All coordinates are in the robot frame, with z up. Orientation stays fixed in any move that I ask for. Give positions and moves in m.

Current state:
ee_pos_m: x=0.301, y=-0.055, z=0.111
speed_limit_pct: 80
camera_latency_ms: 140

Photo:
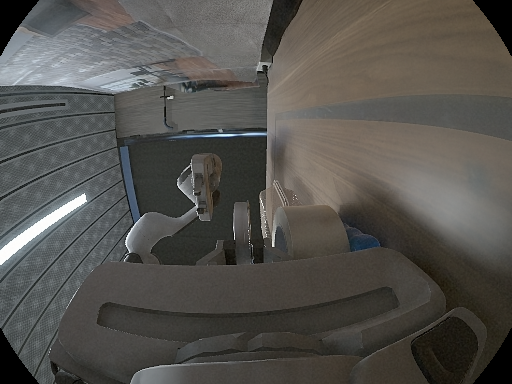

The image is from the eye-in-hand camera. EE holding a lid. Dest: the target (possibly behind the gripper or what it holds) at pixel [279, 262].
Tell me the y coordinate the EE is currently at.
-0.055
